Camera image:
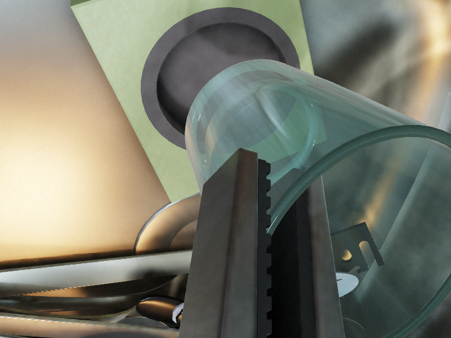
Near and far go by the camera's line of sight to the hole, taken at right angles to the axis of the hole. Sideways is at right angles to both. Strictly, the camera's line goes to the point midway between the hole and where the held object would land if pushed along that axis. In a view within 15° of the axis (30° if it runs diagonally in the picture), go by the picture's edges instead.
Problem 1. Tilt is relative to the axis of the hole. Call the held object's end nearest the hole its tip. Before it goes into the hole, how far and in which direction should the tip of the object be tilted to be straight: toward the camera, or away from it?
5° toward the camera
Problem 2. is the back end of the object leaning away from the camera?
no
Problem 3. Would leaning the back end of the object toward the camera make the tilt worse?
Yes
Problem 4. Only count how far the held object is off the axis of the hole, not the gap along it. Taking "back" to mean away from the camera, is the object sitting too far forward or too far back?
too far back
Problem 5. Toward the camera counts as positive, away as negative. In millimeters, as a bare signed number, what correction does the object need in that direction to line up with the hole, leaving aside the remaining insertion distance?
3.8
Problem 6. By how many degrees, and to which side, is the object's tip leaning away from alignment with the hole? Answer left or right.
7 degrees, left
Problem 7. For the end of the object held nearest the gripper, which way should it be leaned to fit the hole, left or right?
left
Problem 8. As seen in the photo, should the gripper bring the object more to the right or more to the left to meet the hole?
It should bring it more to the left.
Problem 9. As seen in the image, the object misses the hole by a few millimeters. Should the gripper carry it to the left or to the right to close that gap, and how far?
To the left, 2.2 mm
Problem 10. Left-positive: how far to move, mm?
2.2 mm
